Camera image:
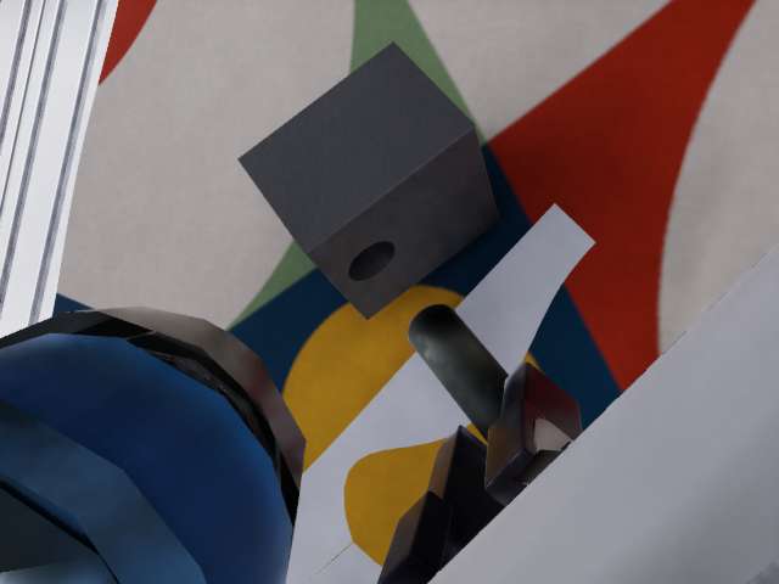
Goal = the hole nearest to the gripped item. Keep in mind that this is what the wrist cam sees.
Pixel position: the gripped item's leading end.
[422, 315]
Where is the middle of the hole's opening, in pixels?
[371, 261]
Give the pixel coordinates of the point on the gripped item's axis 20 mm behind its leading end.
[464, 366]
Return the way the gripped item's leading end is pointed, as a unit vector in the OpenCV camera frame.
[-0.53, -0.67, 0.52]
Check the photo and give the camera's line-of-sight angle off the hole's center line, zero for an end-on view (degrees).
61°
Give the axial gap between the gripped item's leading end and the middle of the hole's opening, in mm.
24.9 mm
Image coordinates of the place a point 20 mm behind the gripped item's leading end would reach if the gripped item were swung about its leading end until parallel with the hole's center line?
[464, 369]
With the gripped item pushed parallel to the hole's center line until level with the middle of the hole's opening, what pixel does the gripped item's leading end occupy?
[375, 254]
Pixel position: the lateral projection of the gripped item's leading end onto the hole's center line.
[418, 322]
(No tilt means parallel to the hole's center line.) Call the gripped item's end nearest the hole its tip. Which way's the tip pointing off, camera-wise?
Away from the camera.
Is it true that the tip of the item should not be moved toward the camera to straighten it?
No
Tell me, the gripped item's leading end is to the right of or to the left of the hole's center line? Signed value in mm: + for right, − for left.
2.1
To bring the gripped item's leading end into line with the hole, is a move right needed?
No
